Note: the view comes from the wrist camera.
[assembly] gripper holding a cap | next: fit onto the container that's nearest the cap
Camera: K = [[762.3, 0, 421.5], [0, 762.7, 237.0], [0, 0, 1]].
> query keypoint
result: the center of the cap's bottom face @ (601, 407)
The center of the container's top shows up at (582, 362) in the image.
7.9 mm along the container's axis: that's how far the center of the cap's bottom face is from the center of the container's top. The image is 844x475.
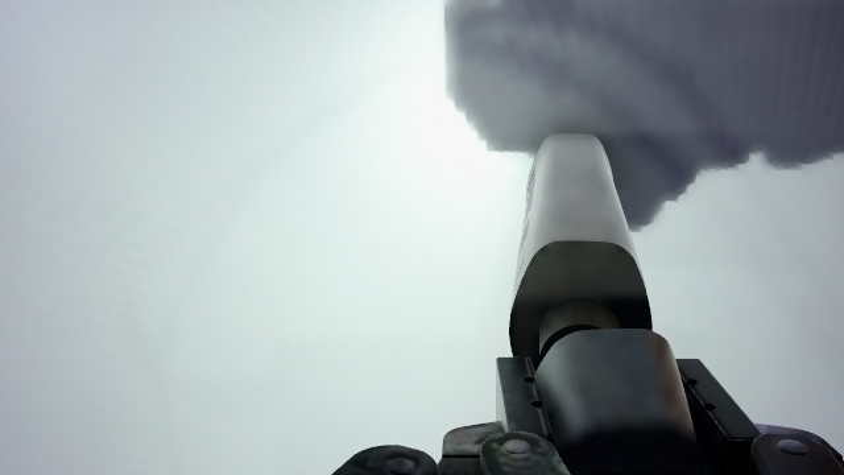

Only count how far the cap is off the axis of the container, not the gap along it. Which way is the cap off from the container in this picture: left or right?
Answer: right
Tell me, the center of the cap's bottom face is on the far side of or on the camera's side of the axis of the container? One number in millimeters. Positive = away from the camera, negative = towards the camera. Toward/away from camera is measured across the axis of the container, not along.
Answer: 6.0
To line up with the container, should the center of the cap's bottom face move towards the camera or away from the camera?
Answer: Towards
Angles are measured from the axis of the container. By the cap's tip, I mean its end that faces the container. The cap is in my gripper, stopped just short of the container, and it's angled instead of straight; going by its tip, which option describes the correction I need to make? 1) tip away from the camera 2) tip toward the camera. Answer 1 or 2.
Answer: 1
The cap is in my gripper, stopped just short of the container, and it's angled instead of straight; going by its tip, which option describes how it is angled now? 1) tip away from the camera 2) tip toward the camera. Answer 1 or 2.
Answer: 2
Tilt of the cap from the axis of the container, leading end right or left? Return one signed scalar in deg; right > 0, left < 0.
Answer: -5
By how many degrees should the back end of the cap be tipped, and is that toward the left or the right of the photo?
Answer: 5°, toward the left.
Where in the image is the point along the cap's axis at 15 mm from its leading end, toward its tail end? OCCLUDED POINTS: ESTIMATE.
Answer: (615, 469)
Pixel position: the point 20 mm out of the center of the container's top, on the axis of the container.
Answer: (586, 418)
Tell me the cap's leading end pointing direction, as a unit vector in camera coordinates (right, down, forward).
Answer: [0.01, -0.62, 0.78]
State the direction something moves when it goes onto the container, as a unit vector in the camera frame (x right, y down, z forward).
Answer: [0.15, -0.38, 0.91]
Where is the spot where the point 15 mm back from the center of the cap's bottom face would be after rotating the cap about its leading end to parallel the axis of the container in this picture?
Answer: (606, 453)
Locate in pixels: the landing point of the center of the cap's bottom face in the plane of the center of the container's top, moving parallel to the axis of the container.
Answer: (599, 385)
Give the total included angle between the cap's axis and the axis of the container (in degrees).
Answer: 18 degrees
